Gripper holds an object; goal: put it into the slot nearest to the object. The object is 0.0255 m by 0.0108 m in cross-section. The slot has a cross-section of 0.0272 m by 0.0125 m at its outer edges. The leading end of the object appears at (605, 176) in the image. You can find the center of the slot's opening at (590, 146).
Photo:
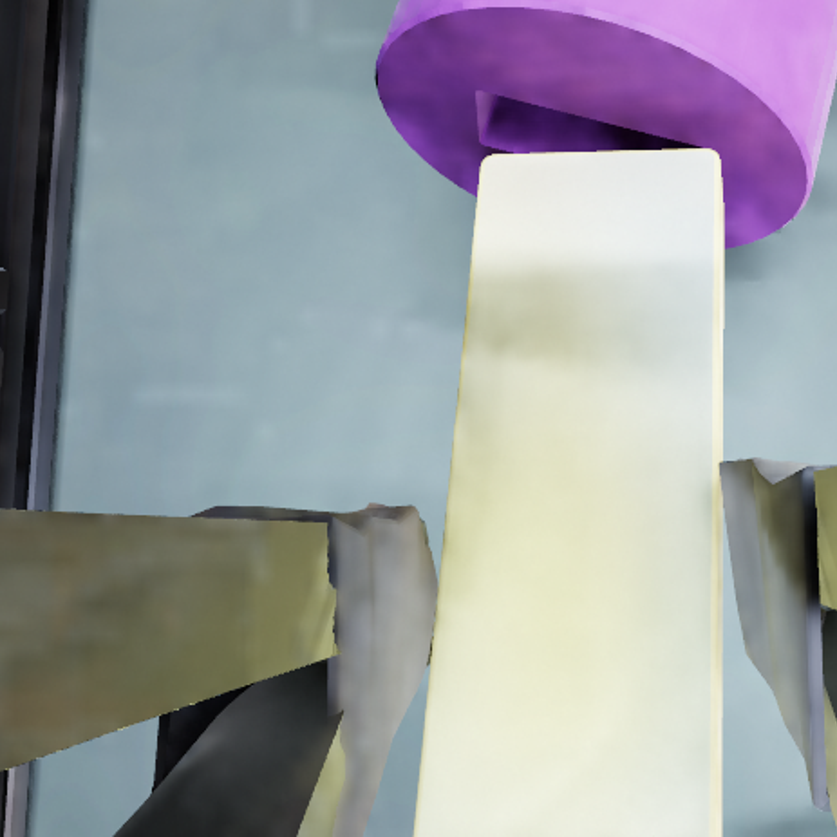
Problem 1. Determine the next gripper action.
Tilt the object's back end 11.3° left and 5.7° farther from the camera, pivoting on its leading end. Turn it 10.3° clockwise, as seen from its back end. Move the object 2.6 mm left and 7.3 mm farther from the camera. Then slide it straight in.

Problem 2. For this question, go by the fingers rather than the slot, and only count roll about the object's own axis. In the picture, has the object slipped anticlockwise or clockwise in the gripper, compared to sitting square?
anticlockwise

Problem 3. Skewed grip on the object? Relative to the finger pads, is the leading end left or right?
right

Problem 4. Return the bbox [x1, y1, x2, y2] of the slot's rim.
[475, 89, 709, 199]

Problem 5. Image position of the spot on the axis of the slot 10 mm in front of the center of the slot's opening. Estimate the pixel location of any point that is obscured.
(567, 221)

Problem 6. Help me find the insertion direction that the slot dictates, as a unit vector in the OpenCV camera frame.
[0.24, -0.89, 0.37]

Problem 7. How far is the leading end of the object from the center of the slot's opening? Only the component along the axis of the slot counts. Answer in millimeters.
7.0 mm

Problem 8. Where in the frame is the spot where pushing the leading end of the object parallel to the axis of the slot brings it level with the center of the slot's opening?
(620, 123)
